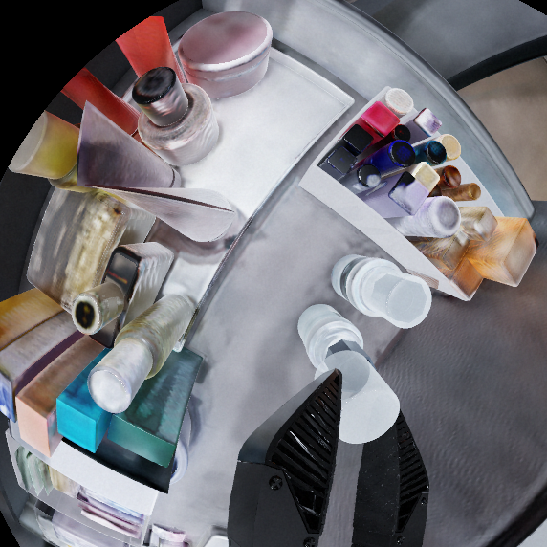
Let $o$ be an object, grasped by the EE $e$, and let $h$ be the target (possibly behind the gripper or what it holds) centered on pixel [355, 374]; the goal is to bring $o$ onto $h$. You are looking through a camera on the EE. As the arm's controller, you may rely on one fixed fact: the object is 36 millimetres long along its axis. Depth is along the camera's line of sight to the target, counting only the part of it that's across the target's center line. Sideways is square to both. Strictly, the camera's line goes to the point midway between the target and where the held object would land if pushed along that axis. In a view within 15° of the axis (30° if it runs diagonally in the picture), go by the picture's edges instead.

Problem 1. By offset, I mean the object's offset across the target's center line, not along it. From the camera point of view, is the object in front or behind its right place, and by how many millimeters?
In front, 10.7 mm

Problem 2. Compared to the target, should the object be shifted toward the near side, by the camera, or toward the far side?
Toward the far side, 10.7 mm.

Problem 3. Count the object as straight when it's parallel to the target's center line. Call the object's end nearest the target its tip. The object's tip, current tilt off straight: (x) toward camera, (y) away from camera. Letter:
x

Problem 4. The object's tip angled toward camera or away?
toward

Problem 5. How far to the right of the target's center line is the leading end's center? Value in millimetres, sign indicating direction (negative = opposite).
-6.7

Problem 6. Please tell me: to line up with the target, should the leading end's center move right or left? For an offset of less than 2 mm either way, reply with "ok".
right
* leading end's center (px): [342, 376]
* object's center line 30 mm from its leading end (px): [363, 411]
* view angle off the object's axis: 37.3°
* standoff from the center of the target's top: 9.5 mm
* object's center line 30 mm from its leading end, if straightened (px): [363, 408]
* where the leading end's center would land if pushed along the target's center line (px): [337, 368]
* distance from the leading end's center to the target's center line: 12.7 mm
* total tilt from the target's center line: 2.7°
